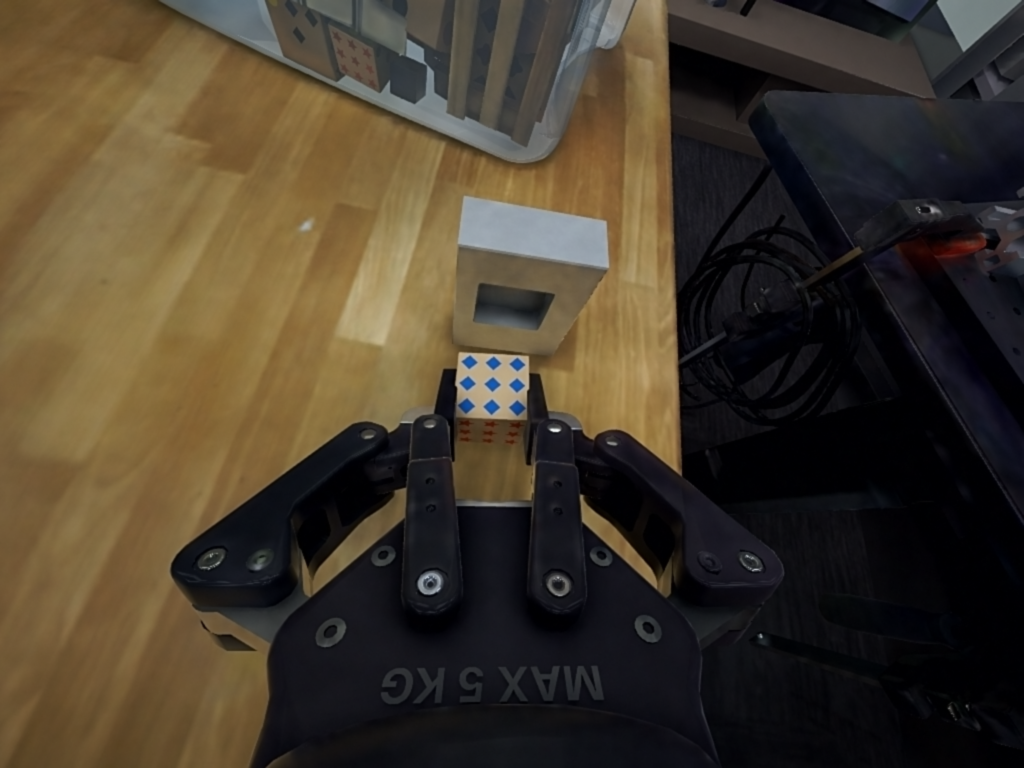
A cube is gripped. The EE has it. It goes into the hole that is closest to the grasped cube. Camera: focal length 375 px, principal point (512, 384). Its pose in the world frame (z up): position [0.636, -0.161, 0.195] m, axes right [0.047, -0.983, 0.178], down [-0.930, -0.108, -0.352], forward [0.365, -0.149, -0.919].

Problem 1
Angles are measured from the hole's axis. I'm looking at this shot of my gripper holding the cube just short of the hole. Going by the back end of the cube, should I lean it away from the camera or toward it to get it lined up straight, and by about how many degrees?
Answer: Away from the camera, 6.2°
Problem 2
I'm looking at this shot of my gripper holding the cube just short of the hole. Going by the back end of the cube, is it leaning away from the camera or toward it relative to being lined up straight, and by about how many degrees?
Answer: Toward the camera, 6.2°
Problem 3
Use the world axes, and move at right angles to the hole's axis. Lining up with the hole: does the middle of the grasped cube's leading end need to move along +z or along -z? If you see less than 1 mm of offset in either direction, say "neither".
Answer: +z
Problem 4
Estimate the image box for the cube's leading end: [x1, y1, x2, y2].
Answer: [458, 349, 529, 386]
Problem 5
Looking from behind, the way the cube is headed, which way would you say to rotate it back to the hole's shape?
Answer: Clockwise.
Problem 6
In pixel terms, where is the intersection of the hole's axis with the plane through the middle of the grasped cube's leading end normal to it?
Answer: (508, 365)
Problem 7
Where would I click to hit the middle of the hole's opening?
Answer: (511, 309)
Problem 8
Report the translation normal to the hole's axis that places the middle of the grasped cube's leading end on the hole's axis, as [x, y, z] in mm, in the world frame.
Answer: [0.0, -5.9, 6.9]
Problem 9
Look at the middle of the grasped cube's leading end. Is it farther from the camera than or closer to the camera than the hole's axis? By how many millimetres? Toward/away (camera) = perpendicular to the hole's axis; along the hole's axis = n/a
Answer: Farther, 6.2 mm
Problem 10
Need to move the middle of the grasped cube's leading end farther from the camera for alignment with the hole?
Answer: No
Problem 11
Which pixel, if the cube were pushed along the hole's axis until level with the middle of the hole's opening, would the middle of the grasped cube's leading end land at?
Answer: (496, 315)
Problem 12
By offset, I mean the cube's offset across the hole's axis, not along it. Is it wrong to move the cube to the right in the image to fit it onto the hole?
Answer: No
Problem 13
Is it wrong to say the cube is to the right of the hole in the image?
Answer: Yes
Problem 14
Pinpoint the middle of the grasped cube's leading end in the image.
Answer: (493, 369)
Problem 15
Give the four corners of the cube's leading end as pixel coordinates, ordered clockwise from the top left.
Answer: (458, 349), (529, 354), (521, 386), (461, 382)
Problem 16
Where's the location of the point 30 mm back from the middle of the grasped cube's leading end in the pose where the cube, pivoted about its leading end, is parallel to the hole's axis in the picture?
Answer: (488, 433)
